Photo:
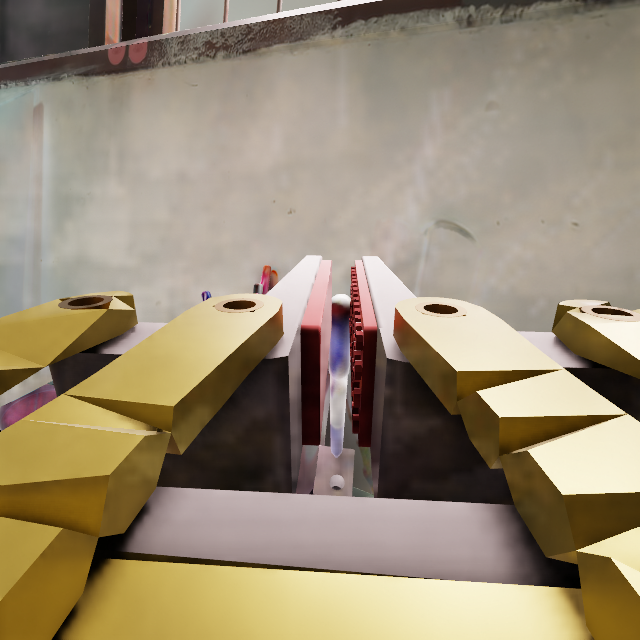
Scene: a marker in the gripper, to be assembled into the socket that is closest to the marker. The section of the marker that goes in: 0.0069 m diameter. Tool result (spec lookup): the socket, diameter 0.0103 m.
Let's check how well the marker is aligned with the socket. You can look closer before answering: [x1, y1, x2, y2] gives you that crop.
[290, 430, 390, 530]
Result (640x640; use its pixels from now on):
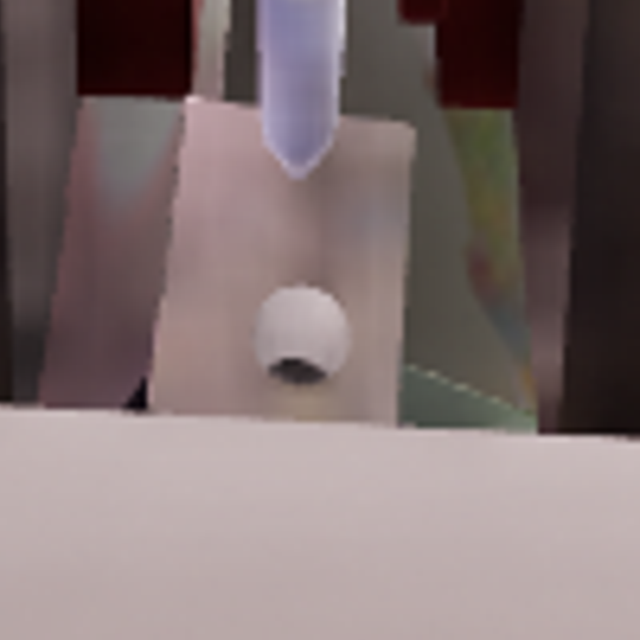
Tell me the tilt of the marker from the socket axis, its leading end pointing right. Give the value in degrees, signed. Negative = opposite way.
1
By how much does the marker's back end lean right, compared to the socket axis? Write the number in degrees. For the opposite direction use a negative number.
-1
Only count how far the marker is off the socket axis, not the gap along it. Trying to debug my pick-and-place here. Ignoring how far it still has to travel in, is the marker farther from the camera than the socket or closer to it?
Farther
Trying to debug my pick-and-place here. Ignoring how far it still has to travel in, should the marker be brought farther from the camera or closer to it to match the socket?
Closer
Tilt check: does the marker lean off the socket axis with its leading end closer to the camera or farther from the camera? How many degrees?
6° farther
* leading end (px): (297, 171)
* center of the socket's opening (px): (300, 335)
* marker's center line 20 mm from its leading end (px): (299, 104)
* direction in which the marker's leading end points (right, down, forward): [0.03, 0.60, 0.80]
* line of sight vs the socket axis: 20°
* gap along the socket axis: 34.9 mm
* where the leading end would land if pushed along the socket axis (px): (286, 305)
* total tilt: 6°
